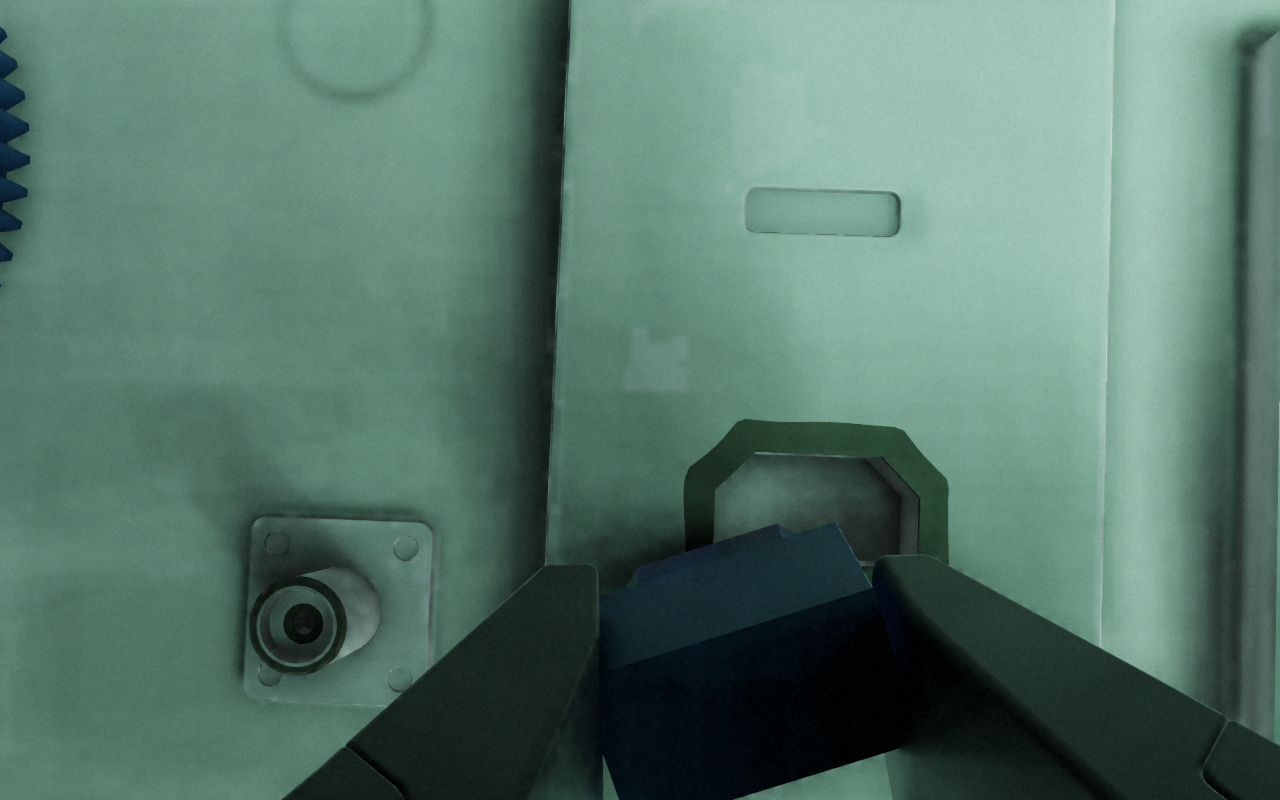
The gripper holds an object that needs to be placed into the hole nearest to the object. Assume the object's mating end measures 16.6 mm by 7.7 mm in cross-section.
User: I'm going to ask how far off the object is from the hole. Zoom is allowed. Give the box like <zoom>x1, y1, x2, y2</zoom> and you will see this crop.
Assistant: <zoom>260, 80, 980, 800</zoom>
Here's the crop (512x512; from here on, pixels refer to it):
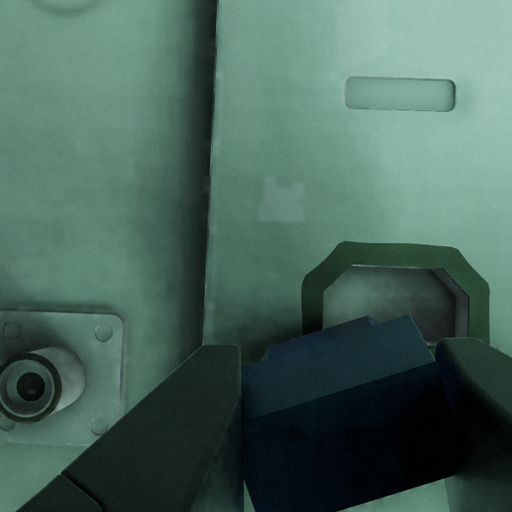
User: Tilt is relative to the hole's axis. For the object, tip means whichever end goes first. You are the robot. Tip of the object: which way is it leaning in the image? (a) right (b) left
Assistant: b
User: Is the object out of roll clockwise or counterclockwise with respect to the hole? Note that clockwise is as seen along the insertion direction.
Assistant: Counterclockwise
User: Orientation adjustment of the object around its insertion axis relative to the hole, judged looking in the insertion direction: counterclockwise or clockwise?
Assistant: clockwise
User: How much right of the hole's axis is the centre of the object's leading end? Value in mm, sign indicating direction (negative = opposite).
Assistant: -9.1
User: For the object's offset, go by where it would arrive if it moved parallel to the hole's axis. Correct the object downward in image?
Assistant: No
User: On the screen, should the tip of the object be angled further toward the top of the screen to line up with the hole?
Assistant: No
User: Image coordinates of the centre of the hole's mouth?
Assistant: (397, 305)
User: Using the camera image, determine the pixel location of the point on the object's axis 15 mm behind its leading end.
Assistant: (337, 405)
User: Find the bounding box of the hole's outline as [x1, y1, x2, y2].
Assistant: [324, 265, 469, 346]
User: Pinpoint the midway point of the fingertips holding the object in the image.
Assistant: (323, 388)
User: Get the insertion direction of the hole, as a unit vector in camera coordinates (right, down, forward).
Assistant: [0.03, 0.06, 1.00]
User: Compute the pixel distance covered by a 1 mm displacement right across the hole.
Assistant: 7.9
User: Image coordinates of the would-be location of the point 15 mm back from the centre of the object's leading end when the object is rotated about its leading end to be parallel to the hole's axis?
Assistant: (330, 370)
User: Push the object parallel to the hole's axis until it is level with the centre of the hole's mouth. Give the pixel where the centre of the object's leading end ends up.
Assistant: (325, 357)
